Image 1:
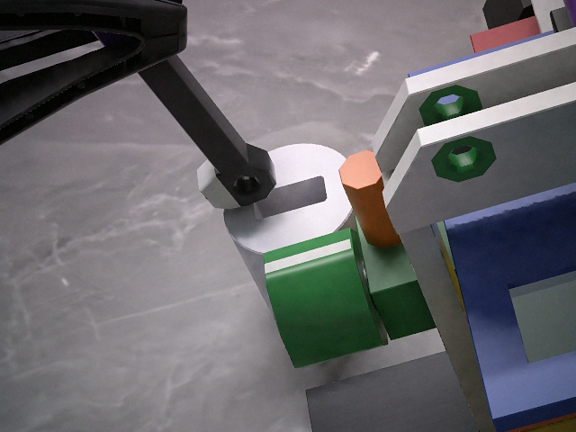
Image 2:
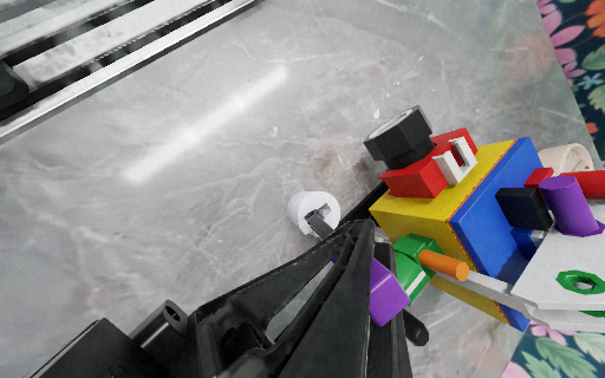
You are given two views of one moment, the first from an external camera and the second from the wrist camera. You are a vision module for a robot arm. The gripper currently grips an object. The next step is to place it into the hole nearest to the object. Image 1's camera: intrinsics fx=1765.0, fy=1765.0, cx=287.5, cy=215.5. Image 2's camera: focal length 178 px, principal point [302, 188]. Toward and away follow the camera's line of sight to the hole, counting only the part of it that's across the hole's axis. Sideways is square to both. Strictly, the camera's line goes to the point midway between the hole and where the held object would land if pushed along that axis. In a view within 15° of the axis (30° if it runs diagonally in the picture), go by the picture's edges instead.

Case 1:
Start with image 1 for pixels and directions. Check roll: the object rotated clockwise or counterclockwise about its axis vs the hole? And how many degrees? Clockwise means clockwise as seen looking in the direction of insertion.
0 degrees
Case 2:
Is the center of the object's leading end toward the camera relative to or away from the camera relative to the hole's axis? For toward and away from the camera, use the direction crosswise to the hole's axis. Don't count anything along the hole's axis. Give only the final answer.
away
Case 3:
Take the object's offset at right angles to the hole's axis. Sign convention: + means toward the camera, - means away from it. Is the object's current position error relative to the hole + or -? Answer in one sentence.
The error is -.
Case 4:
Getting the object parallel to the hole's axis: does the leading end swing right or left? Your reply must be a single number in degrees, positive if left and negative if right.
9
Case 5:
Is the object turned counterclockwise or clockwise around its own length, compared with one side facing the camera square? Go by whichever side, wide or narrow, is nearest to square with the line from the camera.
clockwise
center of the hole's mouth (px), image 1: [289, 197]
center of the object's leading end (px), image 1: [252, 193]
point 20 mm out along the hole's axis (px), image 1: [271, 158]
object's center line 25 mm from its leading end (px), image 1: [215, 147]
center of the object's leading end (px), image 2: [309, 218]
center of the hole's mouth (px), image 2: [320, 214]
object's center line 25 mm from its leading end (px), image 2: [315, 226]
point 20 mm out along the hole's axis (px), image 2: [329, 217]
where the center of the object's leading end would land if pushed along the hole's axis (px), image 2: [308, 218]
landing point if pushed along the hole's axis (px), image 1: [253, 196]
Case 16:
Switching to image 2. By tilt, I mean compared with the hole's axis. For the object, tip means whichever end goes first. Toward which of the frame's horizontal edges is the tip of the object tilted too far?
Toward the top edge
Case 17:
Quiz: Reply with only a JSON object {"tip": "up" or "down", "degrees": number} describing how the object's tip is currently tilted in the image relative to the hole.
{"tip": "up", "degrees": 8}
